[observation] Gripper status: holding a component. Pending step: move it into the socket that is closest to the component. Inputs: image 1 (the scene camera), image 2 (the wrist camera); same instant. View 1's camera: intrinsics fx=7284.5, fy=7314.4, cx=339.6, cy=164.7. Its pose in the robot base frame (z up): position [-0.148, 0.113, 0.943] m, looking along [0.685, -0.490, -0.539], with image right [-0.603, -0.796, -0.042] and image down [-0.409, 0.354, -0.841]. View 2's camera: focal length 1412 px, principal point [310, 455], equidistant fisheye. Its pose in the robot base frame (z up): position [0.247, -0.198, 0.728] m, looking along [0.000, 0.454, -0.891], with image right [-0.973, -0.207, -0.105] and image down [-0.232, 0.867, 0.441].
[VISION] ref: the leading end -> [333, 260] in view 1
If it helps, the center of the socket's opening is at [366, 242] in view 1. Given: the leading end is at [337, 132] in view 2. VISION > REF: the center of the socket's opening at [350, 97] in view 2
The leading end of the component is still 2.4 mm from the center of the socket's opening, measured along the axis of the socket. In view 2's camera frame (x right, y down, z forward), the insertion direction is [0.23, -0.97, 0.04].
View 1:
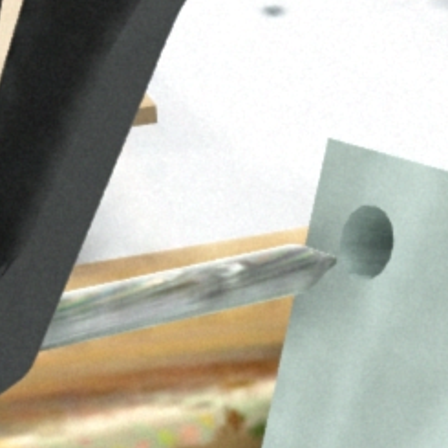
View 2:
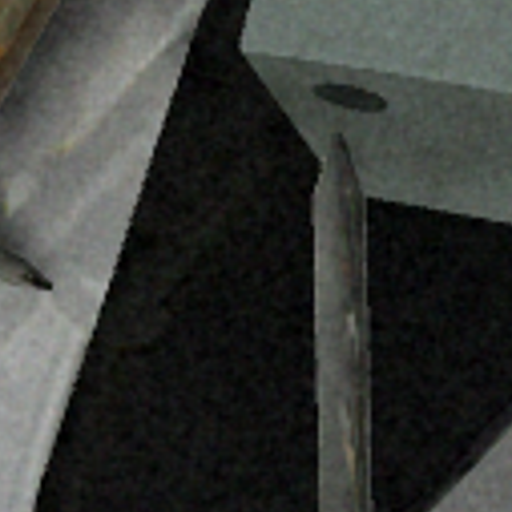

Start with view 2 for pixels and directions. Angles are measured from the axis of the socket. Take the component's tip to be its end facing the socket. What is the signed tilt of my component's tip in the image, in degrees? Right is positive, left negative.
-15°
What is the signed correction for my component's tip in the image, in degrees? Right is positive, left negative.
15°
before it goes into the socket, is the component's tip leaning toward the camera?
yes
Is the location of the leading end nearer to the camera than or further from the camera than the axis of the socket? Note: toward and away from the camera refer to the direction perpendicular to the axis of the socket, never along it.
further
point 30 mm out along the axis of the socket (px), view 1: [92, 204]
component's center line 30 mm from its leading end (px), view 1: [108, 309]
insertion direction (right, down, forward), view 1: [0.71, 0.11, 0.69]
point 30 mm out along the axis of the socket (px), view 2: [258, 477]
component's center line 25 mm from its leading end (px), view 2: [344, 452]
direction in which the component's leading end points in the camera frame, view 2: [-0.02, -1.00, -0.08]
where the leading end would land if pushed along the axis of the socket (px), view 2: [344, 103]
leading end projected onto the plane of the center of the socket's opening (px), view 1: [354, 263]
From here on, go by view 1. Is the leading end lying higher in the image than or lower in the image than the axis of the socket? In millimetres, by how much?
lower, 1.8 mm
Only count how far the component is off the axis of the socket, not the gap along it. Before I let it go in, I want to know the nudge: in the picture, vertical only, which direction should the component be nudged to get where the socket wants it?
Up
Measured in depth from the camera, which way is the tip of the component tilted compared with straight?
Away from the camera
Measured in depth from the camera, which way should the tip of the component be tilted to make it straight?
Toward the camera
